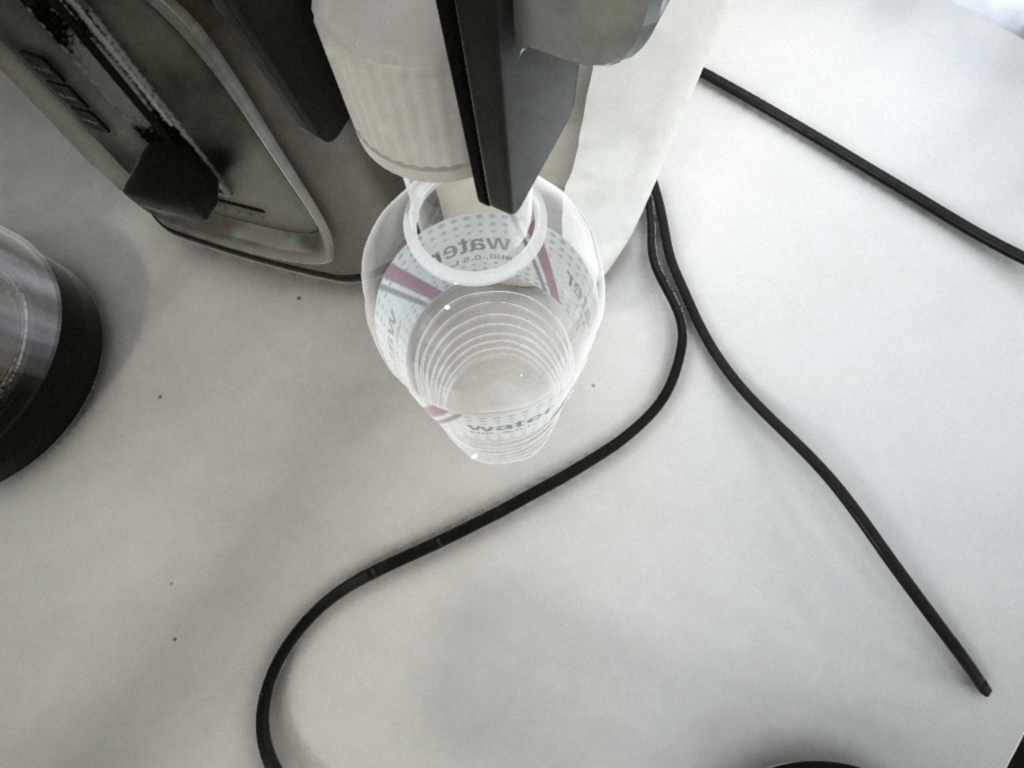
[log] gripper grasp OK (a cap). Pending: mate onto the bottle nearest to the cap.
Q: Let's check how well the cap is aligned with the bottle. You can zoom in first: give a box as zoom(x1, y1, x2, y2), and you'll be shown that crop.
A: zoom(210, 0, 600, 390)
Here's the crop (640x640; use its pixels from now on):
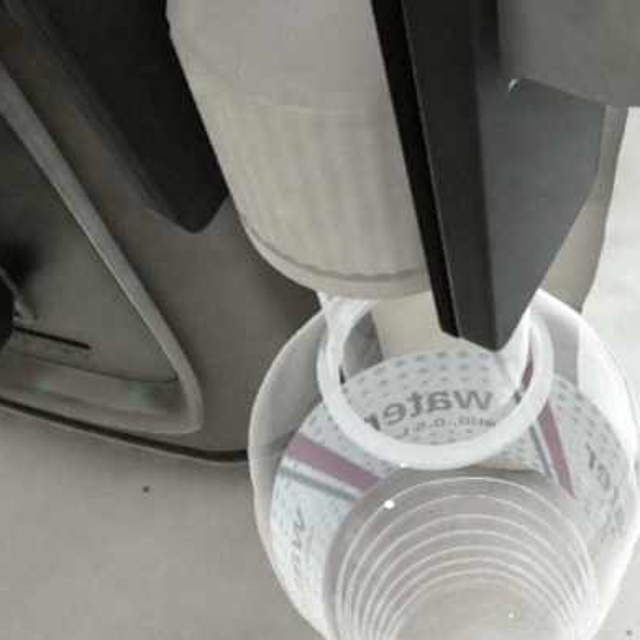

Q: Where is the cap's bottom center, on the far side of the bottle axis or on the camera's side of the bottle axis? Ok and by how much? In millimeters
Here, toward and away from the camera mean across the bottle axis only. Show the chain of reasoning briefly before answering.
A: Bottom at (379, 182), bottle at (422, 254)
Gap along the axis ≈ 3.7 mm
Pushed straight on, it lands at (385, 213)
Its miss has a component of 46.2 px away from the camera
Scale that way ≈ 8.06 px/mm
Offset = 46.2 / 8.06 = 5.7 mm
Final answer: 5.7 mm to the far side
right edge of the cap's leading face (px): (519, 164)
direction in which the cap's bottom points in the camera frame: [0.00, 0.29, 0.96]
